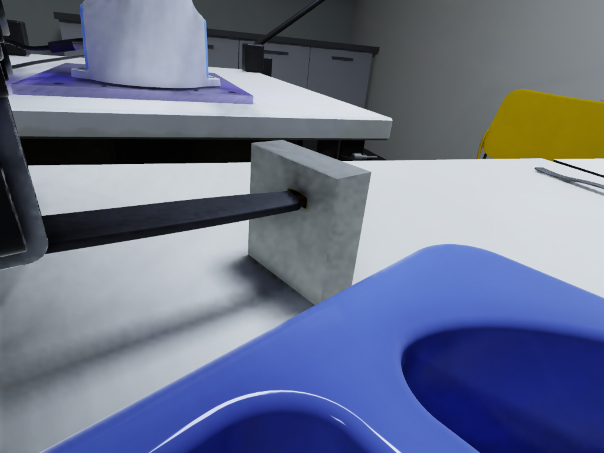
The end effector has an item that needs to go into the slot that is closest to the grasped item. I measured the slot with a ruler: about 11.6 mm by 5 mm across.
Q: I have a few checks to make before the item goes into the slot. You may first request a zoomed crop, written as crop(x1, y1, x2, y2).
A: crop(210, 130, 330, 250)
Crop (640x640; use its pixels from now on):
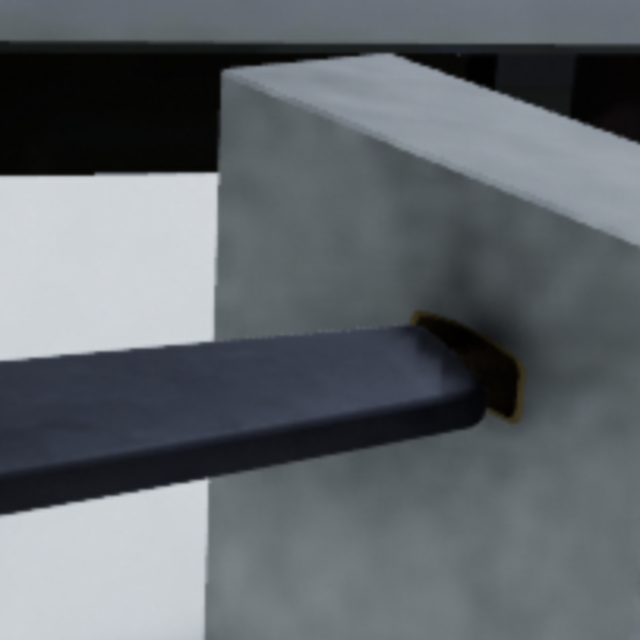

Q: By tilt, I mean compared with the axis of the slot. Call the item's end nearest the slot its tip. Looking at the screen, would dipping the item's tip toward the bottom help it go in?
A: No

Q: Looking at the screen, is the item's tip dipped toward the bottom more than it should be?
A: Yes

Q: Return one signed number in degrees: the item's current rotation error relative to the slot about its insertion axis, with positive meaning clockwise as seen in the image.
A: 14

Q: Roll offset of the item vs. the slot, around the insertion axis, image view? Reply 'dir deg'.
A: cw 14

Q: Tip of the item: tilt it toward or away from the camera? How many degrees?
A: Away, 2°

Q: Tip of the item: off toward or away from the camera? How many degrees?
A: Toward, 2°
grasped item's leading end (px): [459, 371]
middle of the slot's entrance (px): [465, 362]
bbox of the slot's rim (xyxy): [413, 315, 519, 417]
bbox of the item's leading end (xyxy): [420, 323, 498, 423]
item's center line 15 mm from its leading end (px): [282, 394]
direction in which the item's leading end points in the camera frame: [0.79, -0.15, 0.59]
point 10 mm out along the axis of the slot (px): [356, 387]
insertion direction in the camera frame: [0.75, -0.22, 0.62]
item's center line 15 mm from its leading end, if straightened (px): [290, 410]
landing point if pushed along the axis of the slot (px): [468, 369]
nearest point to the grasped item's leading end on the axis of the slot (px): [456, 364]
